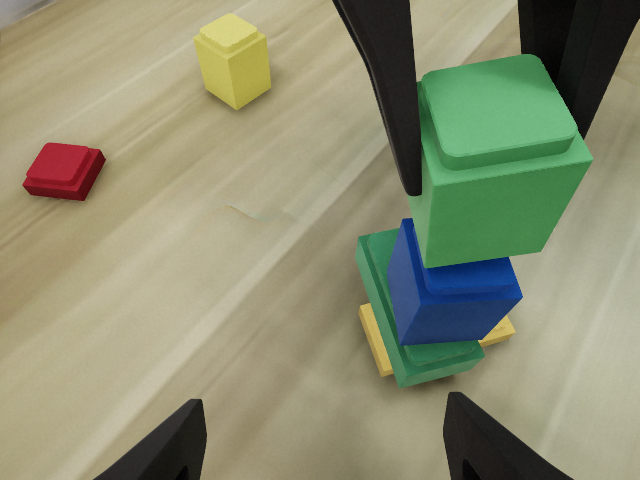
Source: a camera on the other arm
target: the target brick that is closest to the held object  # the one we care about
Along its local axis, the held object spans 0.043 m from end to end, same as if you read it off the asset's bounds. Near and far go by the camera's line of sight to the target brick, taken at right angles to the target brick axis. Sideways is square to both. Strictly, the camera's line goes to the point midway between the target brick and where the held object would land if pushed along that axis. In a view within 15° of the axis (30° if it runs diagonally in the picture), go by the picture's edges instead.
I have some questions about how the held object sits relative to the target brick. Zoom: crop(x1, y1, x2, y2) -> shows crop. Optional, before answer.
crop(280, 50, 610, 380)
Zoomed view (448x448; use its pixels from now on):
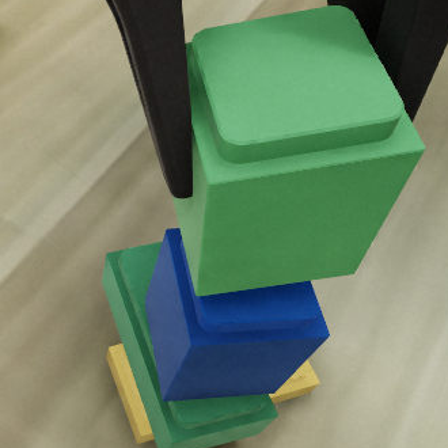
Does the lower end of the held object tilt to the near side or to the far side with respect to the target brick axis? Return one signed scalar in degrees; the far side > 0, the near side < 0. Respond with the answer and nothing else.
6
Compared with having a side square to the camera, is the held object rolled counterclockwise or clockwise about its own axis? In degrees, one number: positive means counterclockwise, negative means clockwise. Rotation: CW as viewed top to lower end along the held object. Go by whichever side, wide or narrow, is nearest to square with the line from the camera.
25
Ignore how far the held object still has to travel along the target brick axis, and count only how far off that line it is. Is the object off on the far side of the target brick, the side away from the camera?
Yes
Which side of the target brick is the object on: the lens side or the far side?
the far side
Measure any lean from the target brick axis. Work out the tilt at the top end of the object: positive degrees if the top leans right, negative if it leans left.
-7°
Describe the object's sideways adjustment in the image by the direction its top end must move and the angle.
Right, 7°
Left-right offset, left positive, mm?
3.8 mm
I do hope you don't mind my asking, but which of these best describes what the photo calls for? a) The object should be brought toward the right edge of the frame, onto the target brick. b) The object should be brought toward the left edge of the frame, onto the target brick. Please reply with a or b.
a
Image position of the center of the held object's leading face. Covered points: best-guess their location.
(254, 223)
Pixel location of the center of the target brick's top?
(249, 269)
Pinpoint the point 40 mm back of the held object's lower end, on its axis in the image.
(287, 84)
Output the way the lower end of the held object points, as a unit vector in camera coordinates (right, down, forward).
[0.15, 0.51, 0.85]
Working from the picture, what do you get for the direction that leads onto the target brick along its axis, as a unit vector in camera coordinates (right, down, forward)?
[-0.01, 0.54, 0.84]
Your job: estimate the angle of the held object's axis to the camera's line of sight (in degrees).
35°
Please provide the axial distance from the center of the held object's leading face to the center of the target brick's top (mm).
11.3 mm
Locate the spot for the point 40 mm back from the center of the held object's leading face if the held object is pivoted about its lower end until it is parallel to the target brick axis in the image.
(328, 77)
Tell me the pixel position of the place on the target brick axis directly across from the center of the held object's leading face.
(265, 241)
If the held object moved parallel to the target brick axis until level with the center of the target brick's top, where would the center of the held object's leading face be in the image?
(239, 252)
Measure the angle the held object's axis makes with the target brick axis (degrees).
10°
